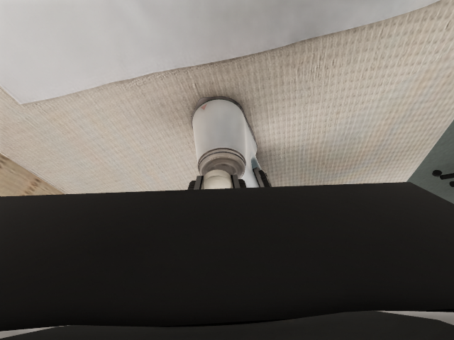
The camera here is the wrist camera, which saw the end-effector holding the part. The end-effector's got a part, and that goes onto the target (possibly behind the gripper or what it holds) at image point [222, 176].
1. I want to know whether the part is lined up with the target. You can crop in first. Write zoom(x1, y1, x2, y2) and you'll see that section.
zoom(160, 140, 260, 240)
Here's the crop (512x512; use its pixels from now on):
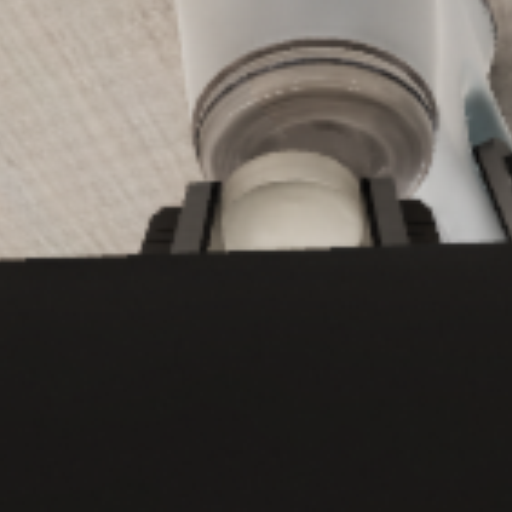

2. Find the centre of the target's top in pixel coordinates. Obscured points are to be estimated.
(318, 187)

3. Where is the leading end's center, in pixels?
(291, 202)

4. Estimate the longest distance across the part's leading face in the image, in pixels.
141 px

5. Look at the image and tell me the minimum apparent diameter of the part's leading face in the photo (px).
98 px

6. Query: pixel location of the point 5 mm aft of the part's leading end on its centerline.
(292, 219)

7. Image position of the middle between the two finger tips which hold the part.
(292, 233)

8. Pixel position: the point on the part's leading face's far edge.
(294, 249)

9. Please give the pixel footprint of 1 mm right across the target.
4.6

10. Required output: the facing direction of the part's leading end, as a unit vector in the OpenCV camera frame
[-0.05, -0.68, 0.73]

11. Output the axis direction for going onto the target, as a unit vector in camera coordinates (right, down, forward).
[-0.06, -0.74, 0.67]

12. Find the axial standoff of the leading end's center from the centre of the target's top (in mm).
4.2 mm

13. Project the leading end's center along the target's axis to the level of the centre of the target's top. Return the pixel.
(291, 187)

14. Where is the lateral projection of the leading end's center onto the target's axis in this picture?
(319, 202)

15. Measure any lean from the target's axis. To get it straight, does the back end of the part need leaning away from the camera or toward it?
Away from the camera

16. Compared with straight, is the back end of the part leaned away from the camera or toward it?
Toward the camera

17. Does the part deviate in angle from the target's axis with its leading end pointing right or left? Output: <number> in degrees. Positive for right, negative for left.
0
